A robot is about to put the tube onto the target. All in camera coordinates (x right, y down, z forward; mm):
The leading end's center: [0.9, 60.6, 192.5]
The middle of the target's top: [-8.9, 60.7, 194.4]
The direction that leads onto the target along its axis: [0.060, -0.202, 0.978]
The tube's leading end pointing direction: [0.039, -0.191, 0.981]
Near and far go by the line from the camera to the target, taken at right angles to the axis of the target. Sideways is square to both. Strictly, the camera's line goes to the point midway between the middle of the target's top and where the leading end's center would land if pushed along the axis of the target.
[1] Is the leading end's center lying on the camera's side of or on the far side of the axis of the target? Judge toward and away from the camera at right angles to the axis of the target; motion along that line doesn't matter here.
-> Camera's side

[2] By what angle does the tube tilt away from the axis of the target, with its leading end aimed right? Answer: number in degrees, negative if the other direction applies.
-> -1

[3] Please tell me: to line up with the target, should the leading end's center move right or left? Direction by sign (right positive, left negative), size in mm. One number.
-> -9.8

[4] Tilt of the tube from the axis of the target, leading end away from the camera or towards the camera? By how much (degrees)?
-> Away, 1 deg
